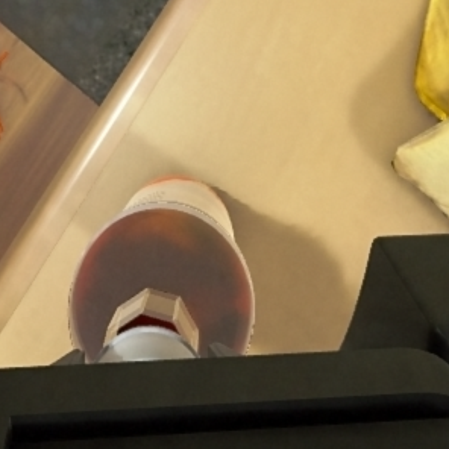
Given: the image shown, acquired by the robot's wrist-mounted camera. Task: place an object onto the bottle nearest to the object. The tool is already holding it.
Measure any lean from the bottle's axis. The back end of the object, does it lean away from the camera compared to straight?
No

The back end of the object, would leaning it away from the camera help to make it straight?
Yes

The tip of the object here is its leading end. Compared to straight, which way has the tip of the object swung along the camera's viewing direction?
Away from the camera

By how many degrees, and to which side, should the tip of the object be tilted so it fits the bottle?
5° to the right

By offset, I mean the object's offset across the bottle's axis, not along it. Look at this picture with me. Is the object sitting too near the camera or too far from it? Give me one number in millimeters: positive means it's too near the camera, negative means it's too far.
-6.1 mm

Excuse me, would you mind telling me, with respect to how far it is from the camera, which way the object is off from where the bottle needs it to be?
Too far from the camera

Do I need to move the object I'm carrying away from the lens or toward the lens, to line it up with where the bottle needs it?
I need to move it toward the lens.

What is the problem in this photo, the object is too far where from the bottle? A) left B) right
B

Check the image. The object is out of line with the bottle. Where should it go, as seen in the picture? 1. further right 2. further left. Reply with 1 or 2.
2

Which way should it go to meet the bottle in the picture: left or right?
Left
